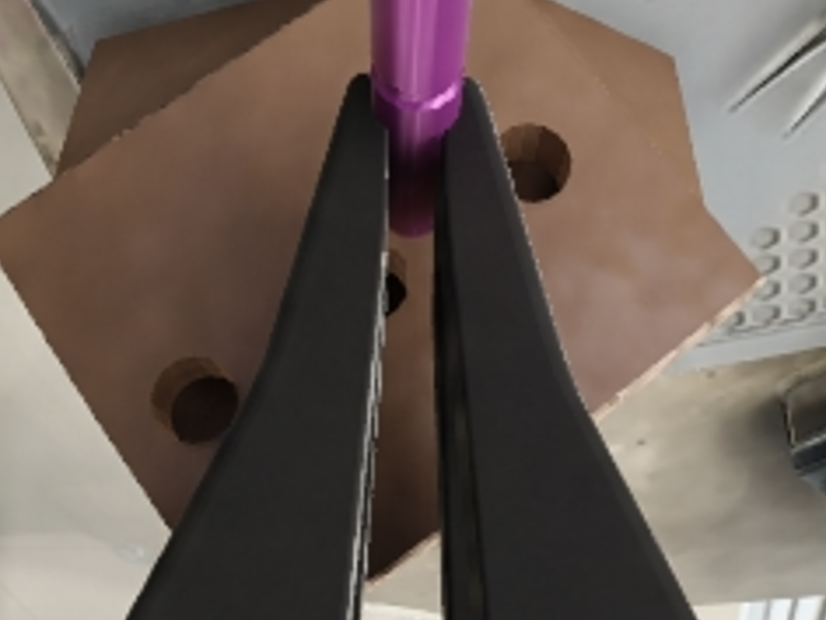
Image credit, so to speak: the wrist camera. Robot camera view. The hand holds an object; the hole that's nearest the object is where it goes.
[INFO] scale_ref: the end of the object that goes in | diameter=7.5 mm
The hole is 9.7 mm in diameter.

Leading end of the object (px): [412, 212]
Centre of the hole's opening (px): [366, 279]
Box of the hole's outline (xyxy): [322, 237, 410, 322]
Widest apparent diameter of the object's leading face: 69 px
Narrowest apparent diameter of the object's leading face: 63 px
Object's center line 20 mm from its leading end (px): [415, 130]
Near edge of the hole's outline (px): [368, 322]
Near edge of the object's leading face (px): [414, 245]
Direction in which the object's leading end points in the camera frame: [0.02, 0.41, 0.91]
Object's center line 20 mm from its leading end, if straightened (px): [412, 142]
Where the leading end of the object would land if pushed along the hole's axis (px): [412, 244]
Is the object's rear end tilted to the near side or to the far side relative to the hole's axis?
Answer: Far side
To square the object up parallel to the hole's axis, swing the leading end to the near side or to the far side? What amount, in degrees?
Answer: 3.3° to the far side
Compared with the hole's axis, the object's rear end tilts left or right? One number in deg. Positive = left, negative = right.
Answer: -0.9
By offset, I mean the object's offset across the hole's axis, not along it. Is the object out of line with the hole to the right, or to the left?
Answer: right
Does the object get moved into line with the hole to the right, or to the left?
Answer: left
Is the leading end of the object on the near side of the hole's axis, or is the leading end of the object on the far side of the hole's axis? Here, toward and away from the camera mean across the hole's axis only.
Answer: Far side
